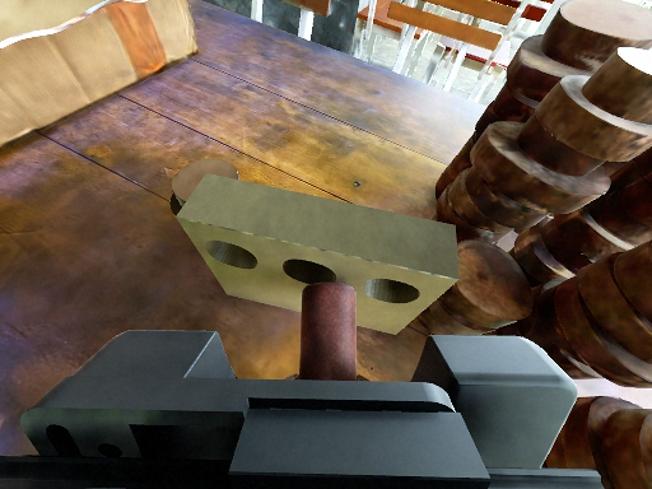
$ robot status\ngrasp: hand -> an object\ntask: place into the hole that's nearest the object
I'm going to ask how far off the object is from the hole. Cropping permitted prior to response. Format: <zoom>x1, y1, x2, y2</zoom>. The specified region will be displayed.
<zoom>210, 230, 400, 420</zoom>
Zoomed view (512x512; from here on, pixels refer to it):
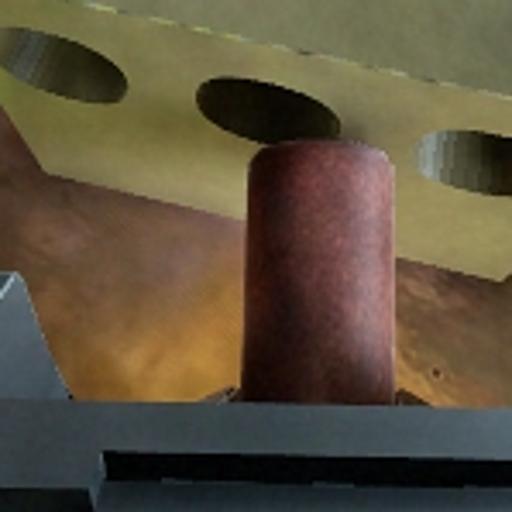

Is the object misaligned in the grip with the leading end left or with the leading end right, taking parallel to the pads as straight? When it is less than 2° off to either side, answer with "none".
none

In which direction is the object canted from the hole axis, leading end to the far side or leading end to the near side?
Near side

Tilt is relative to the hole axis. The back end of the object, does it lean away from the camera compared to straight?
Yes

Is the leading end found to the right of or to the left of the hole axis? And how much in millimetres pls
Right, 13.7 mm

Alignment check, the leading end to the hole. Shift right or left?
Left

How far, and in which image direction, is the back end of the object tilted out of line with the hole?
13° to the right

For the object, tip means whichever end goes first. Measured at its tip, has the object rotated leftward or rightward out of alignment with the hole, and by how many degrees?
Leftward, 13°
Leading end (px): [320, 149]
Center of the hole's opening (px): [267, 116]
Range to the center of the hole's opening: 16.7 cm
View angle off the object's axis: 78°
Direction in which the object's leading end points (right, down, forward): [0.02, -0.93, 0.36]
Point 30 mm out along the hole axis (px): [232, 240]
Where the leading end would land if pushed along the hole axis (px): [325, 127]
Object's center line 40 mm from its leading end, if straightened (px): [277, 332]
